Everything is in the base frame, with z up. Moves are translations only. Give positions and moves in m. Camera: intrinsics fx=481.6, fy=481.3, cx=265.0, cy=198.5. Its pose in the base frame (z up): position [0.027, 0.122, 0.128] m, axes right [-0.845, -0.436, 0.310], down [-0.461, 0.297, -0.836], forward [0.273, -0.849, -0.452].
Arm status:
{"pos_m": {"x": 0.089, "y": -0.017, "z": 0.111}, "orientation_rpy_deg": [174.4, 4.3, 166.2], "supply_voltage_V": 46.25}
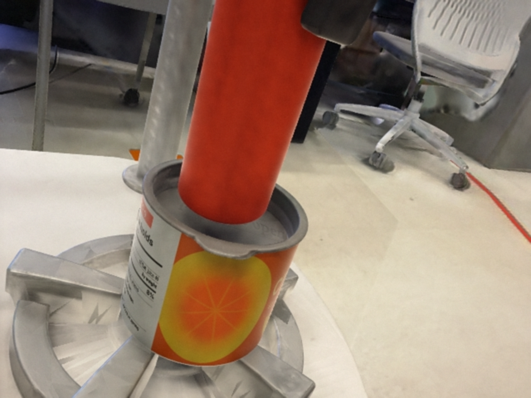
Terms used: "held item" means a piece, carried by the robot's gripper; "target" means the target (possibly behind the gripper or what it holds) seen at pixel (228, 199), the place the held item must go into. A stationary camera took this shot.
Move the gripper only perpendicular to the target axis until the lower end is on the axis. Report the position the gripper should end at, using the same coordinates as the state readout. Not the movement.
{"x": 0.089, "y": -0.022, "z": 0.111}
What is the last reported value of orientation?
[174.4, 4.3, 166.2]
